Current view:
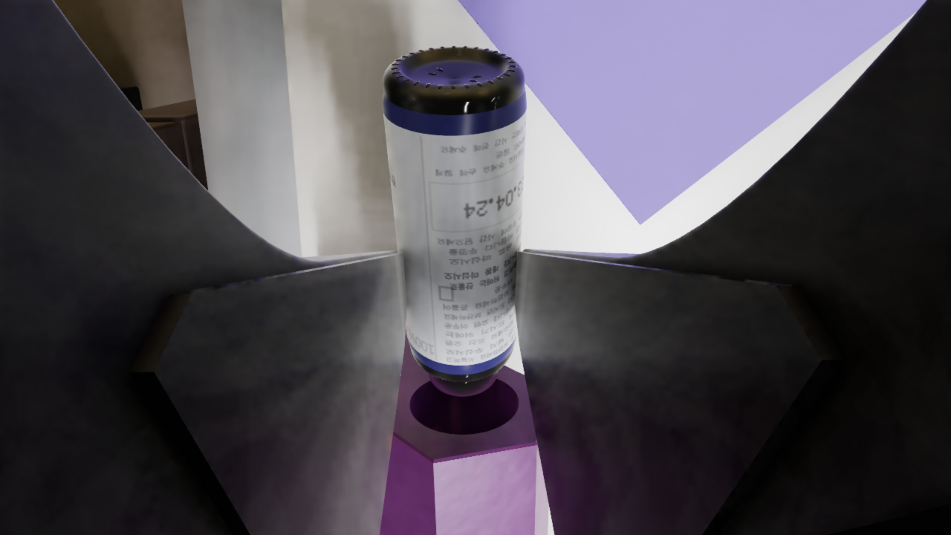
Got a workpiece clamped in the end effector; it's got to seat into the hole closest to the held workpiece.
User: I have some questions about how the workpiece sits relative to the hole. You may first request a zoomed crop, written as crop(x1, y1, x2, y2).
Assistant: crop(200, 0, 730, 530)
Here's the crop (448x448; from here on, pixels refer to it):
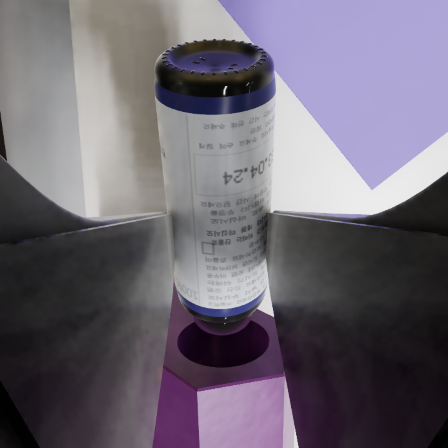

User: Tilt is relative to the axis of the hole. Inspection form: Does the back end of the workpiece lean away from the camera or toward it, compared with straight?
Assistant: The back end leans 16° toward the camera.

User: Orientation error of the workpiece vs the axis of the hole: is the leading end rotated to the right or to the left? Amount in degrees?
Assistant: 0°

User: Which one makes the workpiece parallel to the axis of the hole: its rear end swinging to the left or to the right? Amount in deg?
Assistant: 0°

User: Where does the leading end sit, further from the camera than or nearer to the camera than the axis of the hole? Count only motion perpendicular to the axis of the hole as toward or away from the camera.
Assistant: nearer

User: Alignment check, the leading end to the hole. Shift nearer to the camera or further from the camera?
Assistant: further
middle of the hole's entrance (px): [223, 339]
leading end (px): [222, 312]
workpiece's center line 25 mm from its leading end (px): [220, 240]
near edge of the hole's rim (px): [223, 367]
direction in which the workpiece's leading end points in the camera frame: [0.01, 0.80, 0.60]
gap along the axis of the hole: 9.7 mm
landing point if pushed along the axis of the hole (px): [223, 343]
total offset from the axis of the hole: 1.9 mm
